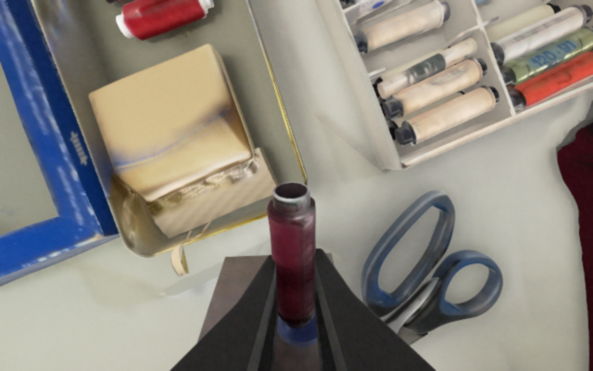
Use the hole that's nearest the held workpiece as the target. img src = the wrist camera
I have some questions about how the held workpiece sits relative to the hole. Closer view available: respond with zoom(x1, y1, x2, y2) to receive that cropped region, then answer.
zoom(130, 141, 360, 371)
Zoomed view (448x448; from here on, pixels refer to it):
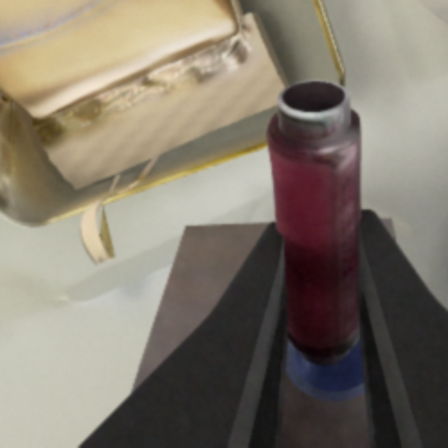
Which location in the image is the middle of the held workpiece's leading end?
[324, 342]
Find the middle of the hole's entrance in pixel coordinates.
[335, 354]
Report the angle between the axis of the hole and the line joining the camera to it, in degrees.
41 deg
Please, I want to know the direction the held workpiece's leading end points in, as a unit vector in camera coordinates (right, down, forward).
[0.03, 0.88, 0.48]
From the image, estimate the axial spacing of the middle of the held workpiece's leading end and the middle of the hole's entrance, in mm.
1.0 mm
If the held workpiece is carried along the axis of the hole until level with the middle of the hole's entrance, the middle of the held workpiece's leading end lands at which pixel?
[324, 345]
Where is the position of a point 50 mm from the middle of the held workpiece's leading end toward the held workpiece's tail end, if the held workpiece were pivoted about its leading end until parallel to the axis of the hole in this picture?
[313, 139]
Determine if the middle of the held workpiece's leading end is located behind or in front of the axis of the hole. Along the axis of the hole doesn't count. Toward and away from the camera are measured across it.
behind
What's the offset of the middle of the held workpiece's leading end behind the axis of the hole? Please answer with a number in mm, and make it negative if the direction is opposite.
2.6
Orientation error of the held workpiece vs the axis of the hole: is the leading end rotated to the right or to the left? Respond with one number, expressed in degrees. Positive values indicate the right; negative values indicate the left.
0
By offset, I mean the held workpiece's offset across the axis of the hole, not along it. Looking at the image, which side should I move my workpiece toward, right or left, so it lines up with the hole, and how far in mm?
Right, 2.1 mm
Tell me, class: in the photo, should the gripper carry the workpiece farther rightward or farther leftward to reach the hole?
It should carry it farther rightward.
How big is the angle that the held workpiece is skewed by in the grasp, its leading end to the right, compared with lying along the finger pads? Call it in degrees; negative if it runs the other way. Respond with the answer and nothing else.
1
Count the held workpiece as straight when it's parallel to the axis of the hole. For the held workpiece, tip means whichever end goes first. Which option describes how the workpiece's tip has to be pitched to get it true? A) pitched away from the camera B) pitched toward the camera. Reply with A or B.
B
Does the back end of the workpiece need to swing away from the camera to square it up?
Yes
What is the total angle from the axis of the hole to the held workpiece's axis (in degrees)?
4 deg
